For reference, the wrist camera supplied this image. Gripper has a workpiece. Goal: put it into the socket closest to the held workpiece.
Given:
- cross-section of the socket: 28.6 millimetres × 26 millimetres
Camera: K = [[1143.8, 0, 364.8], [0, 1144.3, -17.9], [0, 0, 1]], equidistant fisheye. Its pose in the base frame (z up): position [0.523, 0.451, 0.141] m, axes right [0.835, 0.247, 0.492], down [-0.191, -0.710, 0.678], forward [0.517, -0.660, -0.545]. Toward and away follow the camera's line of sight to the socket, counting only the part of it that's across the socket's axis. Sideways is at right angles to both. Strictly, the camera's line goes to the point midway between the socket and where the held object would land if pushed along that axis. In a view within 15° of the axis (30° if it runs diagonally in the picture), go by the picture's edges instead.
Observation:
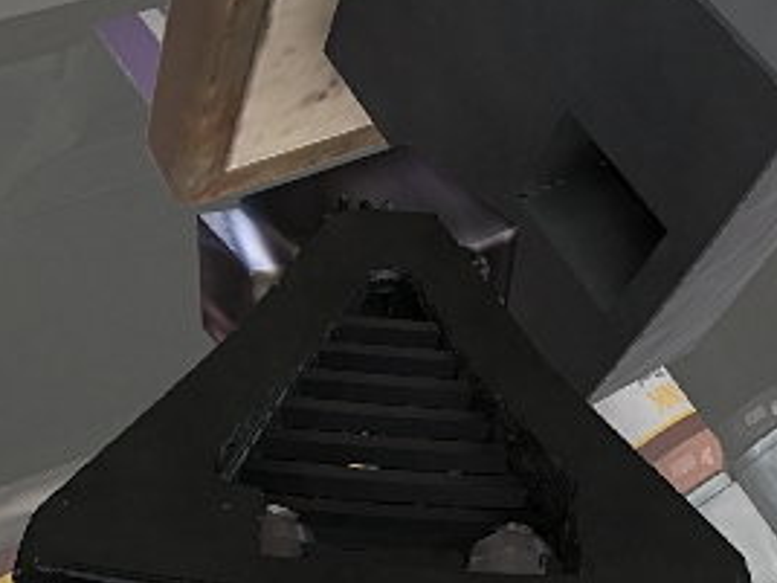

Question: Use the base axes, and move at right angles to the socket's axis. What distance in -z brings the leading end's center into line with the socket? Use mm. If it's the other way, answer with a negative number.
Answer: -2
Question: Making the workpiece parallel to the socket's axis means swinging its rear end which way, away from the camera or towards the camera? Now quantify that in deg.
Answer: 1° away
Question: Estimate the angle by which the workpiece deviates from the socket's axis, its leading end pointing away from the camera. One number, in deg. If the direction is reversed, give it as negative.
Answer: 1
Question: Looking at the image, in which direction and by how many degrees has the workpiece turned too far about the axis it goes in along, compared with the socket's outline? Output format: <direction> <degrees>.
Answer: counterclockwise 21
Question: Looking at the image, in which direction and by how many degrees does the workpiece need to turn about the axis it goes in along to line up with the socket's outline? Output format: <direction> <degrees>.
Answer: clockwise 21
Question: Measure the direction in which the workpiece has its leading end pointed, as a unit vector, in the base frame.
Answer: [1.00, -0.02, -0.02]
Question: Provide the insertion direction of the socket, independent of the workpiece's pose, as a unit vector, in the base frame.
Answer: [1.00, 0.00, 0.00]
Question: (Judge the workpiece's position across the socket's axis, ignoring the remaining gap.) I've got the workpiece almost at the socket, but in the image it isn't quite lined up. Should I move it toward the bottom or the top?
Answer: bottom
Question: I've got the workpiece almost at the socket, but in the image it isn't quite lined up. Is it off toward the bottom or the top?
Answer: top
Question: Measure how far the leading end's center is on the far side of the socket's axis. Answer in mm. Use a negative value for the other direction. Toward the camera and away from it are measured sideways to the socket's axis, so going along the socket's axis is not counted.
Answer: -3
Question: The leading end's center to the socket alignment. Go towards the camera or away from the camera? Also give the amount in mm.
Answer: 3 mm away
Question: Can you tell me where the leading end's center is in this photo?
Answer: [454, 246]
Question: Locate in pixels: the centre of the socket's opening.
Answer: [587, 213]
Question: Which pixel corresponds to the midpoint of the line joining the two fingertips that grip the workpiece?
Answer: [378, 279]
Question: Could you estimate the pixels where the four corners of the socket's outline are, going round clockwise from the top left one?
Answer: [566, 106], [667, 231], [606, 315], [517, 198]
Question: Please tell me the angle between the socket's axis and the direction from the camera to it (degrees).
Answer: 52
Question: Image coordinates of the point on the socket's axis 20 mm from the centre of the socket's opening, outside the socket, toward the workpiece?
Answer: [499, 250]
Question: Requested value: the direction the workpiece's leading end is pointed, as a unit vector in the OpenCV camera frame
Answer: [0.82, -0.19, 0.54]
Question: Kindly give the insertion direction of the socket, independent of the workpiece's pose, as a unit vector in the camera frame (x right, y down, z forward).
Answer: [0.83, -0.19, 0.52]
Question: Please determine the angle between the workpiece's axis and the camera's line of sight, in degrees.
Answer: 57
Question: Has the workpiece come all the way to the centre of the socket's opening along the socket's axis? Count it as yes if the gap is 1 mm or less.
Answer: no
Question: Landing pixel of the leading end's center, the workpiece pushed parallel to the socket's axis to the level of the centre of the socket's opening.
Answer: [591, 191]
